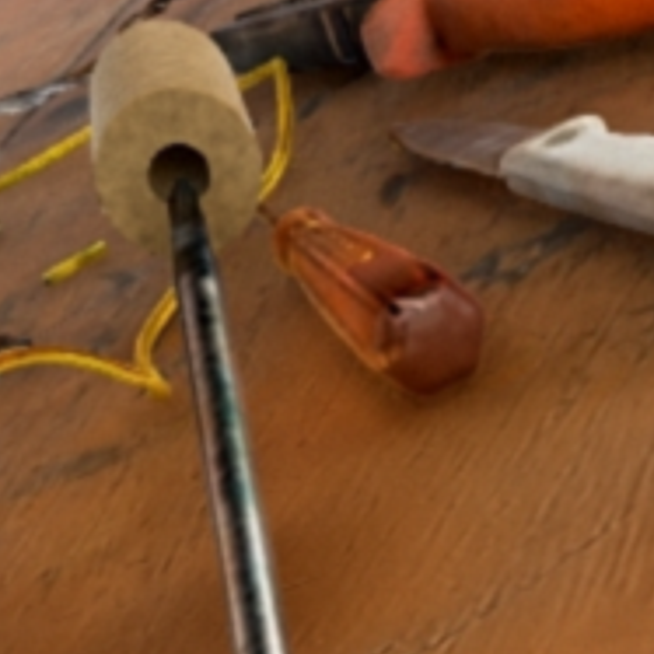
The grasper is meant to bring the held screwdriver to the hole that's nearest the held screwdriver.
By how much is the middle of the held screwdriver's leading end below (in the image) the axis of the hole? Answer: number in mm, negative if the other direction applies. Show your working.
Leading end at (181, 180), hole at (179, 175)
Gap along the axis ≈ 1.4 mm
Pushed straight in, it lands at (180, 177)
Its miss has a component of 1.9 px toward the bottom of the picture
Scale that way ≈ 9.22 px/mm
Offset = 1.9 / 9.22 = 0.2 mm
Answer: 0.2

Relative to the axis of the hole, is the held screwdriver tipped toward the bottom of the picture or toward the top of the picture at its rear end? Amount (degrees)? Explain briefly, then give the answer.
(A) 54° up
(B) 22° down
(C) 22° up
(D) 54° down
Leading end at (181, 180)
50 mm back along its center line: (237, 500)
If it were straight, that would be at (210, 320)
The difference has a component of 195.5 px toward the bottom of the picture
At about 10.33 px/mm, that's 195.5 / 10.33 = 18.9 mm
Its rear end leans asin(18.9 / 50) = 22° that way, so its leading end points toward the top of the picture
Answer: B

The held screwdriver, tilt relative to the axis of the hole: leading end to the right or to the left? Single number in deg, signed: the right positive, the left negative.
-2

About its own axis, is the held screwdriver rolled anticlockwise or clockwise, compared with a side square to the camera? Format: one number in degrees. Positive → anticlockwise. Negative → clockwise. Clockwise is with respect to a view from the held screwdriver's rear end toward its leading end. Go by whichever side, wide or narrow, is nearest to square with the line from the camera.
7
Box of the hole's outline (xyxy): [147, 143, 210, 207]
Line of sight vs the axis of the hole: 14°
